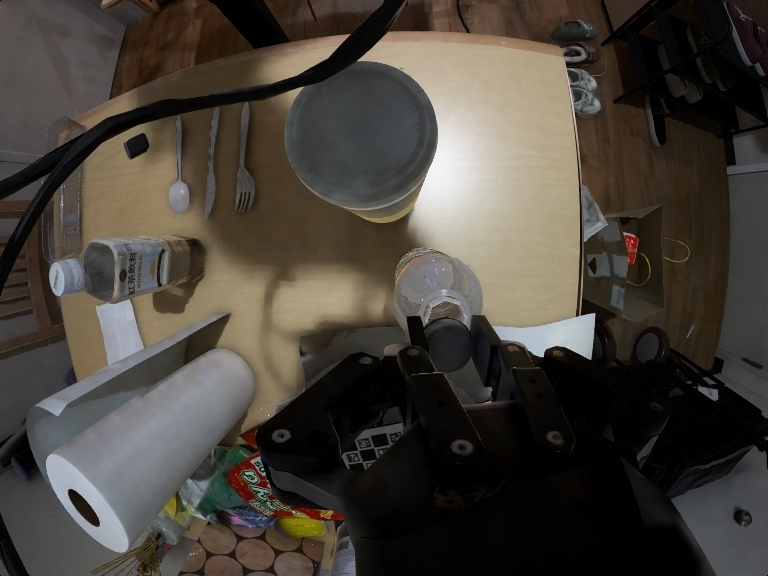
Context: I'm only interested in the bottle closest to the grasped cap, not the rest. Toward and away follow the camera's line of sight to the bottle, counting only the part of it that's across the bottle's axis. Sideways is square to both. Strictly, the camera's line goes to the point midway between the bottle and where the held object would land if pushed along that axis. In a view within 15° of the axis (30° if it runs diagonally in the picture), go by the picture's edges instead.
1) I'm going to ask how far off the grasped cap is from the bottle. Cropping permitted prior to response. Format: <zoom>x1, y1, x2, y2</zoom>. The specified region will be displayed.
<zoom>370, 270, 510, 410</zoom>
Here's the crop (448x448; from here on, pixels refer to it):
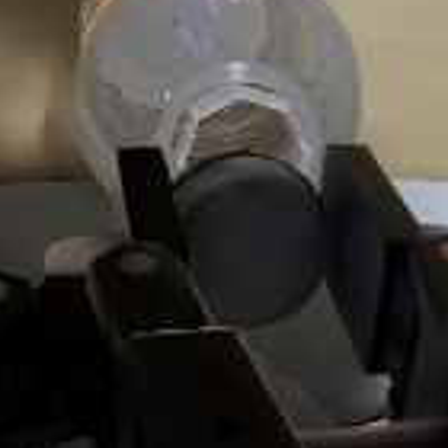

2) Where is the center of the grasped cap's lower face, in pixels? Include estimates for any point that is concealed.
(238, 238)

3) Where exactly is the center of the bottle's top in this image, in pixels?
(244, 157)

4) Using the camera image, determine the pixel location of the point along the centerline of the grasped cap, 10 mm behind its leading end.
(250, 253)

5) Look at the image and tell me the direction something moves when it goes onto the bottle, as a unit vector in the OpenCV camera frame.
[0.05, -0.16, 0.99]

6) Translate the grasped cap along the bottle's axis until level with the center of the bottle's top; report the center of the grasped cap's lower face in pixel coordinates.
(226, 207)

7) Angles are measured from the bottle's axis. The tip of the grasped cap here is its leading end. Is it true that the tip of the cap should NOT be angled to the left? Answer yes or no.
yes

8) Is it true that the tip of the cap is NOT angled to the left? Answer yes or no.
no

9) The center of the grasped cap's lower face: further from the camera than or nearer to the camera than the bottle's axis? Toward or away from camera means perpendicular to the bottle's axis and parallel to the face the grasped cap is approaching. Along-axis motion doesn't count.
Further

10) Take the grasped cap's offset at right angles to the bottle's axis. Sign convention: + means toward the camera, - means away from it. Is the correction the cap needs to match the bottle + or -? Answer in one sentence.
The correction is +.

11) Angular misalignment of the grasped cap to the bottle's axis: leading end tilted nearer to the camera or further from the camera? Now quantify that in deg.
Further, 4°
